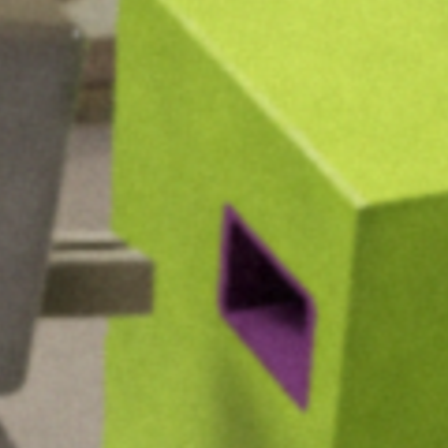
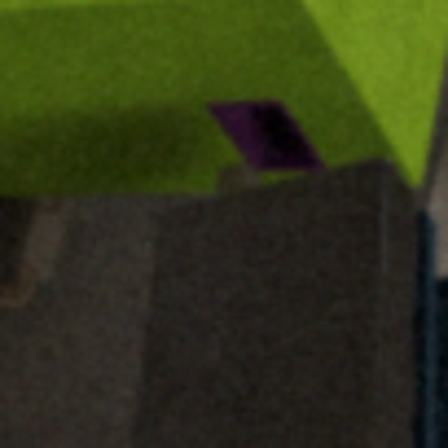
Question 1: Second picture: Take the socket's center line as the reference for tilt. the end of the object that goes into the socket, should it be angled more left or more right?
right
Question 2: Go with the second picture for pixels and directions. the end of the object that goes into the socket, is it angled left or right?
left
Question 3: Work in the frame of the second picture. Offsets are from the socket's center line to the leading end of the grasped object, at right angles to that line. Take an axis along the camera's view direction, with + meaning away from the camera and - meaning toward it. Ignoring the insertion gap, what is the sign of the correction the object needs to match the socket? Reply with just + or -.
+
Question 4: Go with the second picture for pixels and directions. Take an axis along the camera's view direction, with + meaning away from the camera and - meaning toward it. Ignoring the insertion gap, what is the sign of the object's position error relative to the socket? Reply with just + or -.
-
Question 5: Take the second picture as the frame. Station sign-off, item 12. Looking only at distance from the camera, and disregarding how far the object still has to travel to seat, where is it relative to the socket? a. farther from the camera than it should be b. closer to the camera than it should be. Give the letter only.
b
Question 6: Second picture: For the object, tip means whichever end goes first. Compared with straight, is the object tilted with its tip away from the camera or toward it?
It's tilted with its tip away from the camera.
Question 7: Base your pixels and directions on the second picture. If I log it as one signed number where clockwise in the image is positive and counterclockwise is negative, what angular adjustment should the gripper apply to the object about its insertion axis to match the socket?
16°
